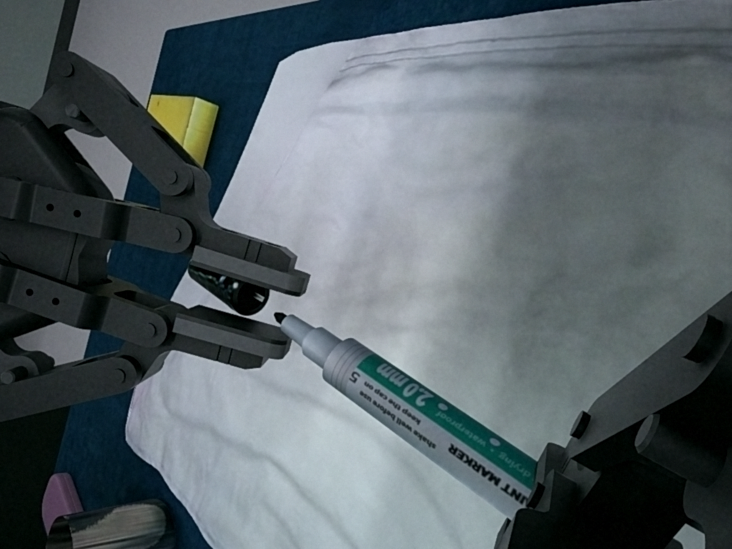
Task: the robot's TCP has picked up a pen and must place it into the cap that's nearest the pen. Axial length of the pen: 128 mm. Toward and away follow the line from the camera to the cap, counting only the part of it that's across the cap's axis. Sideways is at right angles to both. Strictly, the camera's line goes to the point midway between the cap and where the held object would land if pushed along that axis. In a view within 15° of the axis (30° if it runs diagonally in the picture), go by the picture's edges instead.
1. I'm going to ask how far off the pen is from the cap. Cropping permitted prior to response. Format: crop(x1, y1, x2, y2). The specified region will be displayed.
crop(210, 240, 340, 370)
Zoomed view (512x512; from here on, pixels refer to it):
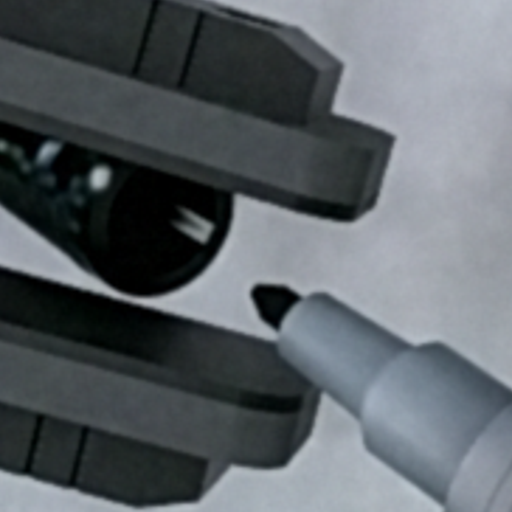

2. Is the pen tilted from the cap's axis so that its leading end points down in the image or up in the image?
up

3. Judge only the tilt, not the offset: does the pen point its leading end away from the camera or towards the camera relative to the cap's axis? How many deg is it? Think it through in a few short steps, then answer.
If it were straight, the pen would be seen about 38° from end-on
It's seen about 54° from end-on
Its rear end leans 54 - 38 = 16° away from the camera, so its leading end points towards the camera
So: towards, 16°
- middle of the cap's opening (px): [162, 217]
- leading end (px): [255, 290]
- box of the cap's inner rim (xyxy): [108, 158, 215, 275]
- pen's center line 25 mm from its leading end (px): [455, 431]
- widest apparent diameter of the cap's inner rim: 123 px
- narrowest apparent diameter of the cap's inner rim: 101 px
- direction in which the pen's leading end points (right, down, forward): [-0.75, -0.44, 0.50]
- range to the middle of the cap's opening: 21.5 cm
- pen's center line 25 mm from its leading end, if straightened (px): [422, 384]
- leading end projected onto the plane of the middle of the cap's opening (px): [152, 232]
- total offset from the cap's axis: 1.7 mm
